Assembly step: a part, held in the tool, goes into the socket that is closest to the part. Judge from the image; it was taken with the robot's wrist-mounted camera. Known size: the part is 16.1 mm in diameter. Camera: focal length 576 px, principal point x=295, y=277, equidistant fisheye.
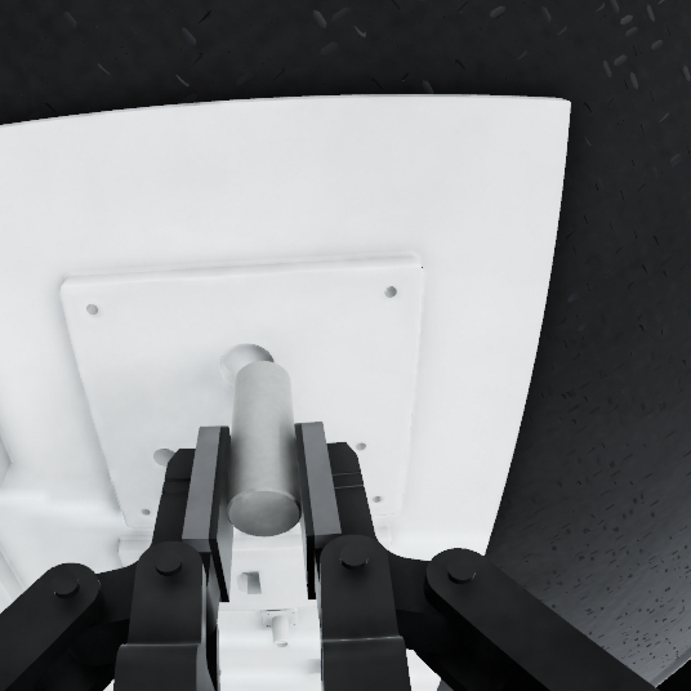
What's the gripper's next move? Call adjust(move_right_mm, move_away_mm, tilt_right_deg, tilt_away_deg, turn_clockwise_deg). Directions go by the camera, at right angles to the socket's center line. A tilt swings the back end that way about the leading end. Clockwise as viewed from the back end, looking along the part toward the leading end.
adjust(-4.6, 6.8, 1, 1, 0)
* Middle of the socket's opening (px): x=247, y=367
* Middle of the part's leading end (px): x=262, y=383
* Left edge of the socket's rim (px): x=219, y=367
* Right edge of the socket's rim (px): x=274, y=367
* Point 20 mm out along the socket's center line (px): x=246, y=406
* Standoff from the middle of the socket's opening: 18.4 mm
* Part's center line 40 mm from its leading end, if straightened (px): x=265, y=485
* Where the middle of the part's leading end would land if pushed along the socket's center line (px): x=261, y=348
